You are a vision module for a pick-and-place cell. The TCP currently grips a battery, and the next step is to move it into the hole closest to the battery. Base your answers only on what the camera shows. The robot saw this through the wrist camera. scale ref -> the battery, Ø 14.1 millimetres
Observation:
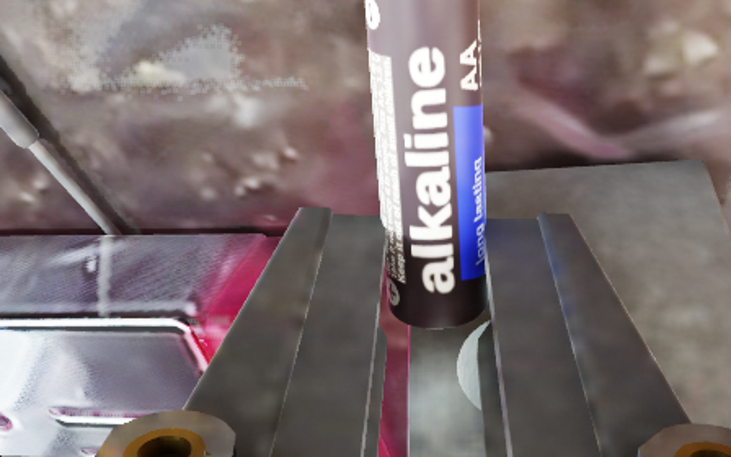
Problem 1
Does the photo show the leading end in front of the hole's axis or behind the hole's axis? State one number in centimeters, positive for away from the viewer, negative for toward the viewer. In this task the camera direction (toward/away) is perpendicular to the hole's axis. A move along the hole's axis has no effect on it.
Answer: 0.29
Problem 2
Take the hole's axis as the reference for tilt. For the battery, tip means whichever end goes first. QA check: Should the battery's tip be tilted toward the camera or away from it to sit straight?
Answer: The tip should be tilted 18° away from the camera.
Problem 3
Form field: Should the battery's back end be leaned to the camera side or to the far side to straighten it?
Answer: The back end should be leaned 18° to the camera side.
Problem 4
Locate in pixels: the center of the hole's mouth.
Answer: [525, 365]
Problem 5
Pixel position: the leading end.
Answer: [439, 312]
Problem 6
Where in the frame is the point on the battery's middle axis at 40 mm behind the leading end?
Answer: [423, 35]
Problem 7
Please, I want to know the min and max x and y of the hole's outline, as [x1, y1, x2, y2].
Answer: [457, 313, 595, 424]
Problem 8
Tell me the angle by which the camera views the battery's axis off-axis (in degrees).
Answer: 59 degrees
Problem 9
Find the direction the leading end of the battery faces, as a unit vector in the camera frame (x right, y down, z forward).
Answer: [0.05, 0.93, 0.36]
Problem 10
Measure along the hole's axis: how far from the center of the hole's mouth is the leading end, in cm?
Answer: 0.91 cm
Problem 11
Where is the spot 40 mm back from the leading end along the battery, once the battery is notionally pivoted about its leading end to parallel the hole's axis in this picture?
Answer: [417, 81]
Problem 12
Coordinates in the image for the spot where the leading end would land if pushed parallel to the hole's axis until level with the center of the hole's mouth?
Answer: [442, 353]
